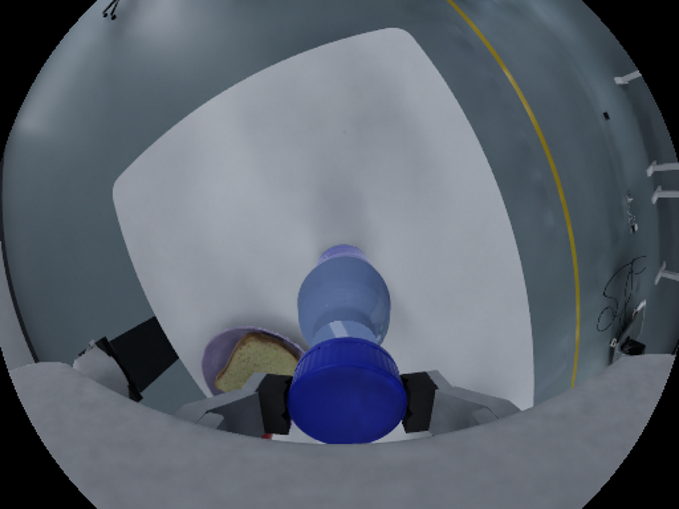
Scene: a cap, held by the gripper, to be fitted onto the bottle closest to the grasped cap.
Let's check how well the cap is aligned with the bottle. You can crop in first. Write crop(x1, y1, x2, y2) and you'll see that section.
crop(250, 220, 460, 430)
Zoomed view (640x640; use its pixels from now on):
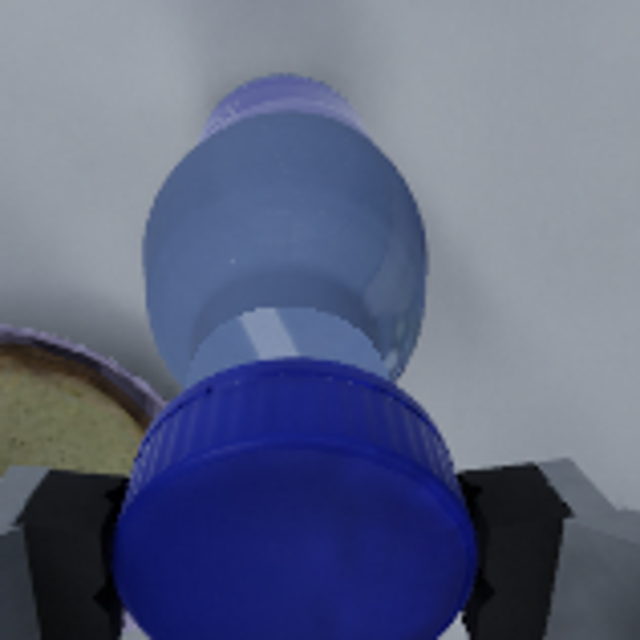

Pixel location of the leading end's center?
(292, 495)

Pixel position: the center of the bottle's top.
(289, 397)

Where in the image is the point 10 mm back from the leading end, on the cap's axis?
(293, 543)

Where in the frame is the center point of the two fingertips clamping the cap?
(292, 521)

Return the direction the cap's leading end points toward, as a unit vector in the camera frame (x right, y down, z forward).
[0.02, -0.09, 1.00]

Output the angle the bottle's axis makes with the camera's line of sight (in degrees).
30

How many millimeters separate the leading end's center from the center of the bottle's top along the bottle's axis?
32 mm

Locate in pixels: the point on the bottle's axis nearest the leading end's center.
(294, 517)

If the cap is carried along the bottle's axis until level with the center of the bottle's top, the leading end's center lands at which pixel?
(288, 378)

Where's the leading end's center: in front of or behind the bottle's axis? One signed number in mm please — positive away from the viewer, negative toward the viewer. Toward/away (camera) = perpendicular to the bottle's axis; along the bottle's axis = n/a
-4

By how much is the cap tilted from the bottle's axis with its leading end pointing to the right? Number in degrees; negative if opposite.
1

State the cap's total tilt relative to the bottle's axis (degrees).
2
